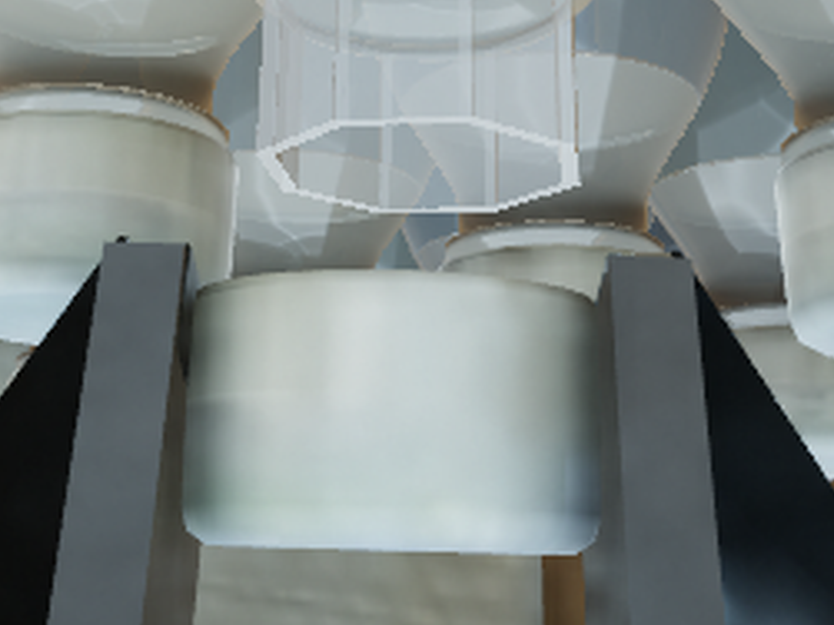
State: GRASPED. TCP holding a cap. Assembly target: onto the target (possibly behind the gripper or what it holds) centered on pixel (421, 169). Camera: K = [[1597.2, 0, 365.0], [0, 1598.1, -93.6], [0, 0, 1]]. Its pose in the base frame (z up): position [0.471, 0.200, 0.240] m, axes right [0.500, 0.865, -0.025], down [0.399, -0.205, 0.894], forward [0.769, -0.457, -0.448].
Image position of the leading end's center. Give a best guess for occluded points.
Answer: (394, 302)
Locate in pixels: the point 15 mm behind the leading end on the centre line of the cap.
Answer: (390, 504)
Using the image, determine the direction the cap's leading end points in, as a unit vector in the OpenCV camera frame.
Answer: [0.03, -0.93, 0.37]
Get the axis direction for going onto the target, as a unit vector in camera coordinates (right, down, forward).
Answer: [0.02, -0.89, 0.45]
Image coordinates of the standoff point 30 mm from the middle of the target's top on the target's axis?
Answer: (417, 570)
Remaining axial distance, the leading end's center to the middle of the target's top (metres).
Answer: 0.0102 m
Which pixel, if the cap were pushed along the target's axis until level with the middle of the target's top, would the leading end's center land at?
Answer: (396, 178)
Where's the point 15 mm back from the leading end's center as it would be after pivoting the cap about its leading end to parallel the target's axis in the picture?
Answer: (391, 502)
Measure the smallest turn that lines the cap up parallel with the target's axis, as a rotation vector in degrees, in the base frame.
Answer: [-2, -4, 0]
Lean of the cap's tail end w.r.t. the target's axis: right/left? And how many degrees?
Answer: 0°
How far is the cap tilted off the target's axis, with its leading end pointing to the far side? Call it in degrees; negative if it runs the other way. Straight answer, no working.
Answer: -5
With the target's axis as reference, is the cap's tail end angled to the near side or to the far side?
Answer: Far side
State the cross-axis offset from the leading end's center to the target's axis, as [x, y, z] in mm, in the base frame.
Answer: [-1.4, 3.0, 0.0]
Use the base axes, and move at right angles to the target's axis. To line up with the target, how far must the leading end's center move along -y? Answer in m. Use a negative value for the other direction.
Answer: -0.0030
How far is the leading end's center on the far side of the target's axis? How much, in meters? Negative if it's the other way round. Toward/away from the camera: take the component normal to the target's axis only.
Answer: +0.0027
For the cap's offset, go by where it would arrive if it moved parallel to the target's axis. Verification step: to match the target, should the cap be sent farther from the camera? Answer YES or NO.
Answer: NO
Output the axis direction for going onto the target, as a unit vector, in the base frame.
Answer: [0.00, 0.00, -1.00]
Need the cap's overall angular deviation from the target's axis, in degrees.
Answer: 5°
